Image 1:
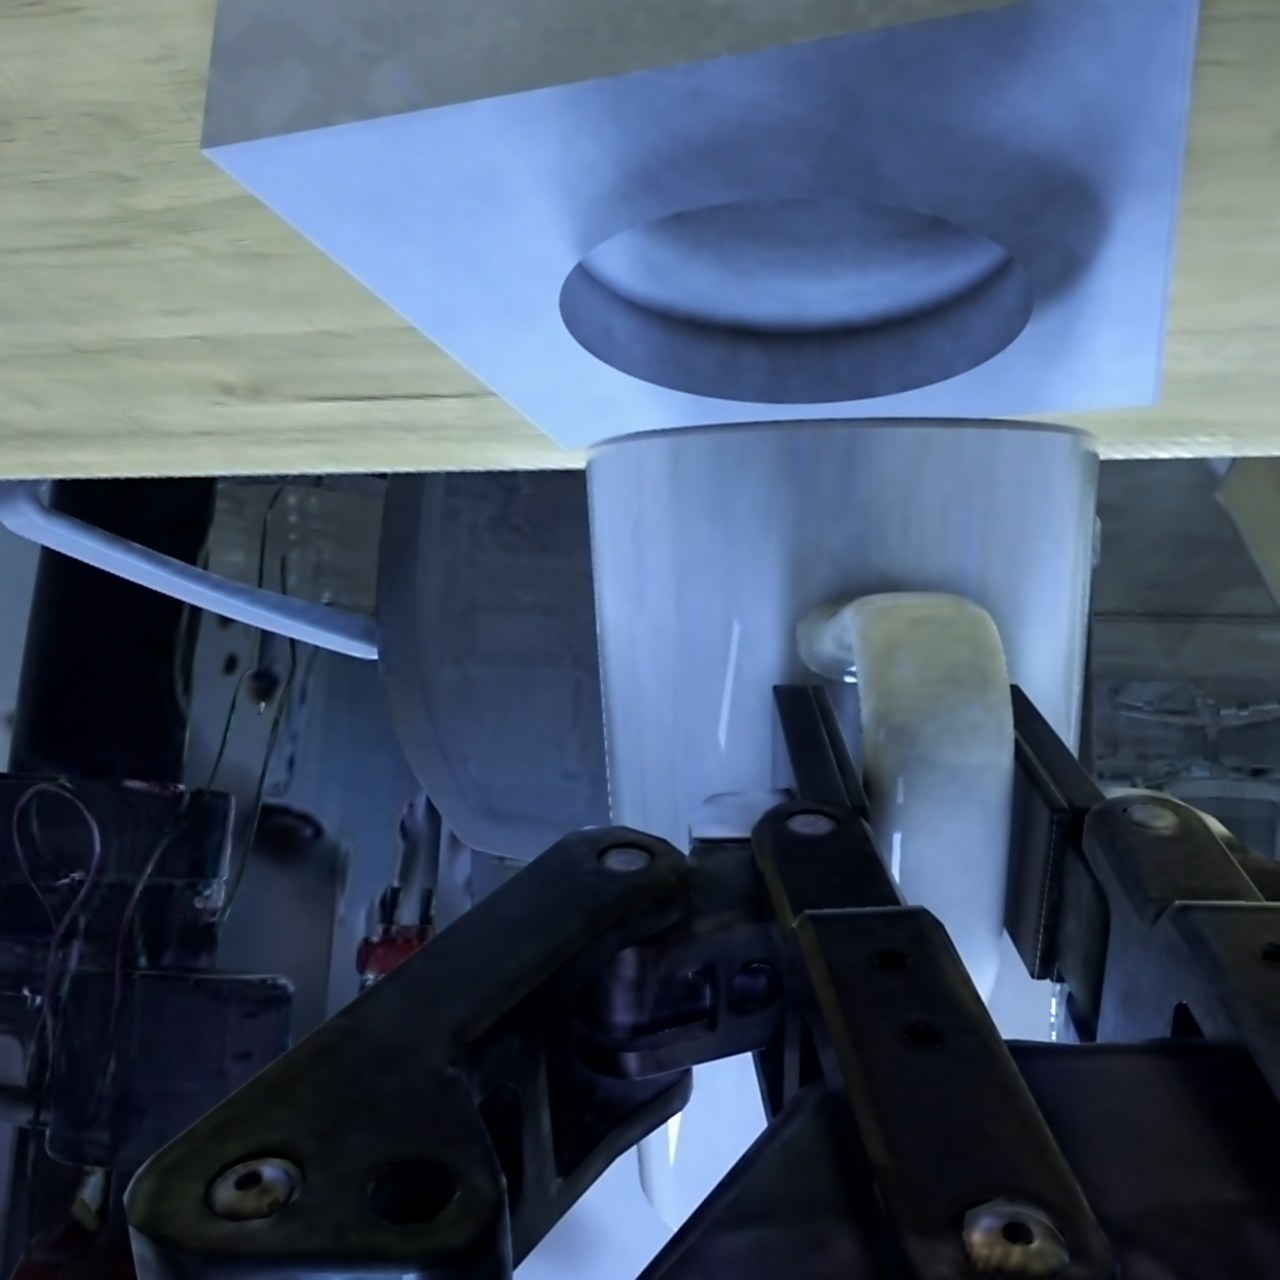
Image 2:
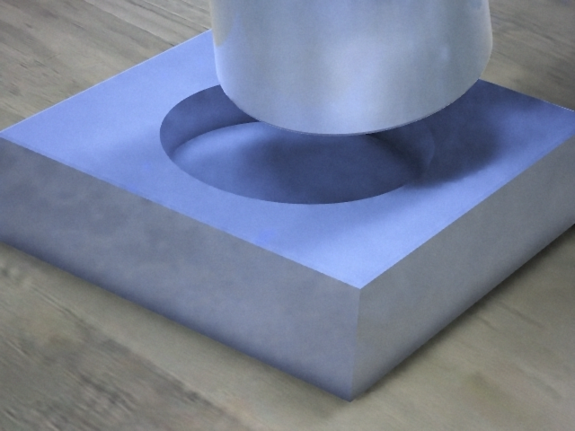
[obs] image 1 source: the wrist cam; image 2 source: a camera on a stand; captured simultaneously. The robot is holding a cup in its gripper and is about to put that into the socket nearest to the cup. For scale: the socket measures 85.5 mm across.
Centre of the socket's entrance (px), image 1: (791, 319)
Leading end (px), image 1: (835, 442)
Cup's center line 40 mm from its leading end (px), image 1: (835, 679)
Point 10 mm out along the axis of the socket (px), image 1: (790, 371)
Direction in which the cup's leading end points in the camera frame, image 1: [-0.01, -1.00, -0.07]
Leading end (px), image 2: (353, 52)
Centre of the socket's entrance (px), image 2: (297, 136)
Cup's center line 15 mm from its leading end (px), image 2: (349, 11)
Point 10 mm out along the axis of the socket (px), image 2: (299, 107)
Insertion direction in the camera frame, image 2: [-0.06, 0.87, 0.50]
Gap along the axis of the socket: 28.1 mm
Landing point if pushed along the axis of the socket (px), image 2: (347, 134)
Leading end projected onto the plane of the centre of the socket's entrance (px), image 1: (838, 285)
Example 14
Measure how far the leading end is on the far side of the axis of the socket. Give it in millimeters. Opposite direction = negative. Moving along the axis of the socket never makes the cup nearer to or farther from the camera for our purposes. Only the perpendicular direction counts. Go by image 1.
-13.6
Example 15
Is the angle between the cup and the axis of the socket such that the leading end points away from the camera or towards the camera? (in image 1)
Towards
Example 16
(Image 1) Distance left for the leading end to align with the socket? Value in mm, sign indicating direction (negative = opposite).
+8.0
